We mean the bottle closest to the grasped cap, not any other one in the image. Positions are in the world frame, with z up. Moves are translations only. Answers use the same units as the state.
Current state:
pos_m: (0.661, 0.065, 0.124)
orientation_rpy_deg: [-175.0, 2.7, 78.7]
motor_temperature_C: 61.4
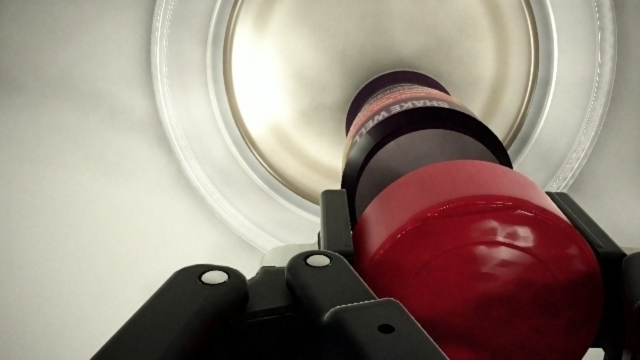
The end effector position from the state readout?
(0.661, 0.065, 0.124)

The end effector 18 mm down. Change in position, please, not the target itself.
(0.000, 0.000, -0.018)
